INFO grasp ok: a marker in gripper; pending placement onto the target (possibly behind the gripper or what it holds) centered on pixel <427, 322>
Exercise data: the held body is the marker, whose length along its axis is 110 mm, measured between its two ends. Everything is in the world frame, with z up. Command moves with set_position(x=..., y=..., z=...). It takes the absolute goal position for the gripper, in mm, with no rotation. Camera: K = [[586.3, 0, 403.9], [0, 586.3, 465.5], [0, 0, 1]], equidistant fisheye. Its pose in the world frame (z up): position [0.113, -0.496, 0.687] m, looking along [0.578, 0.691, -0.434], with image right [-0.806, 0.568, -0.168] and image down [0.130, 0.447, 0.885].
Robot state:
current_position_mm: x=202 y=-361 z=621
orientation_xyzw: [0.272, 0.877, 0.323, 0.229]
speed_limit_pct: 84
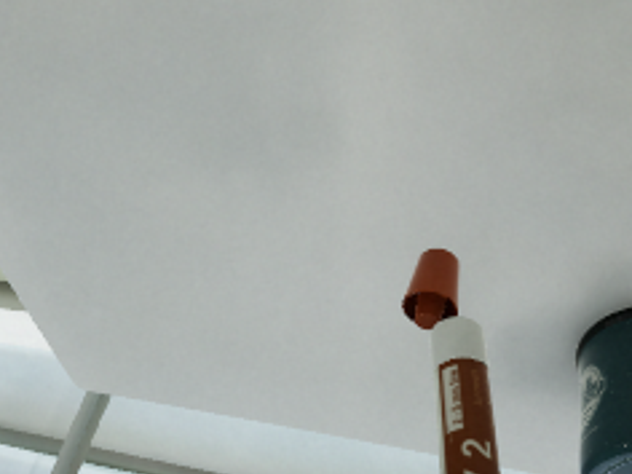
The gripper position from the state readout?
x=202 y=-361 z=621
